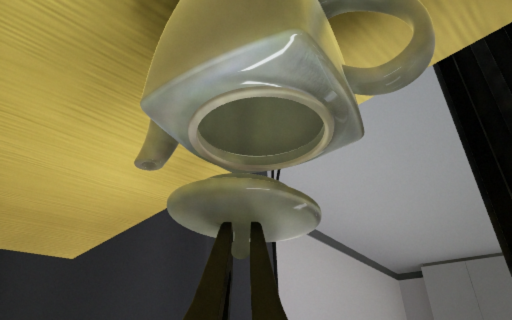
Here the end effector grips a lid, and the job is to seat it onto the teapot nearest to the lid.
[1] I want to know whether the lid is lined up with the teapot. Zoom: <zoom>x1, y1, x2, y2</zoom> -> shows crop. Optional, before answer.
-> <zoom>170, 50, 440, 320</zoom>
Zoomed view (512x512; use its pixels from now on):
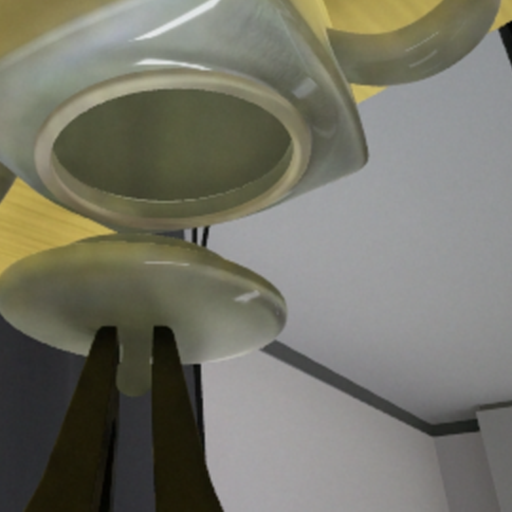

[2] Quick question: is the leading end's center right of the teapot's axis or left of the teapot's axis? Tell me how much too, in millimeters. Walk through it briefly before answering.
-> Leading end at (143, 276), teapot at (173, 167)
Gap along the axis ≈ 9.2 mm
Pushed straight on, it lands at (143, 236)
Its miss has a component of 31.2 px left
Scale that way ≈ 5.19 px/mm
Offset = 31.2 / 5.19 = 6.0 mm
=> 6.0 mm left

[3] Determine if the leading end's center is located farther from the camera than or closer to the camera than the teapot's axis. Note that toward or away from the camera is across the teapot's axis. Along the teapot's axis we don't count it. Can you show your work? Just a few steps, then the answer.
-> Leading end at (143, 276), teapot at (173, 167)
Gap along the axis ≈ 9.2 mm
Pushed straight on, it lands at (143, 236)
Its miss has a component of 67.5 px farther from the camera
Scale that way ≈ 2.57 px/mm
Offset = 67.5 / 2.57 = 26.3 mm
=> farther

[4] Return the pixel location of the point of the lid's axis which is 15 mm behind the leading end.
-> (137, 348)

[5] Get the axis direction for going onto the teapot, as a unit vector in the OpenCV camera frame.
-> [-0.03, -0.87, 0.49]

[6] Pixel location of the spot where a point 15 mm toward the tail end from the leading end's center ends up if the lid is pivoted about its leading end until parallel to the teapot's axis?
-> (144, 349)
